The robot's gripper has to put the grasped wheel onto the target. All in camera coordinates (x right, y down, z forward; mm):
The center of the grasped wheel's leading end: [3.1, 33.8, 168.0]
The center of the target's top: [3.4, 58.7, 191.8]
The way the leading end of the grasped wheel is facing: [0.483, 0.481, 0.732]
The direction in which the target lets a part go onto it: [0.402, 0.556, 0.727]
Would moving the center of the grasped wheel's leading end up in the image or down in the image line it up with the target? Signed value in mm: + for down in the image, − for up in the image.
5
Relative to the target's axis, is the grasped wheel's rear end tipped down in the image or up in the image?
down
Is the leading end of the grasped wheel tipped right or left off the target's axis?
right
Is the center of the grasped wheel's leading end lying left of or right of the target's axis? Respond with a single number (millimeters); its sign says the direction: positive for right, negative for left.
13
